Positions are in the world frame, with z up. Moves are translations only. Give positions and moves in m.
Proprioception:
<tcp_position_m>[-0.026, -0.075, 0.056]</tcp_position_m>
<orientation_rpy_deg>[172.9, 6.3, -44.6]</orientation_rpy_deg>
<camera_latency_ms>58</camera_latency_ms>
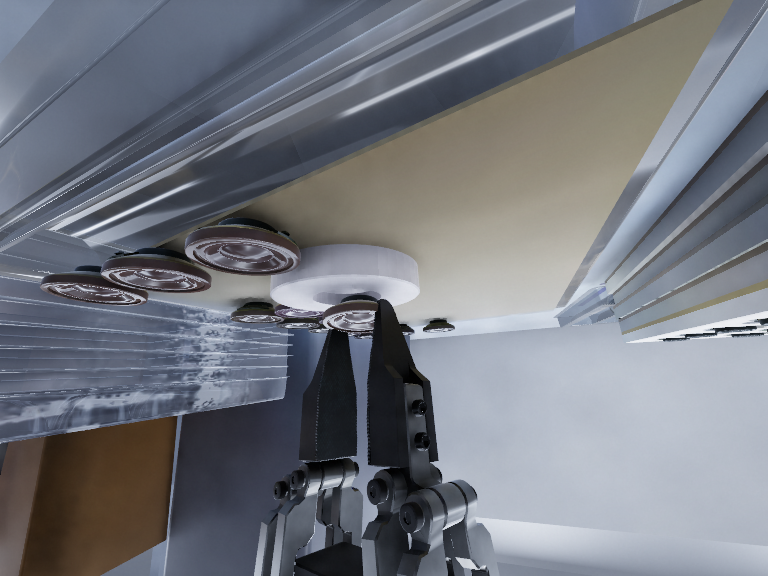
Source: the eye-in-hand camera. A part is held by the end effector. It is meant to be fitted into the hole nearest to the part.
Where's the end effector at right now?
[-0.026, -0.075, 0.056]
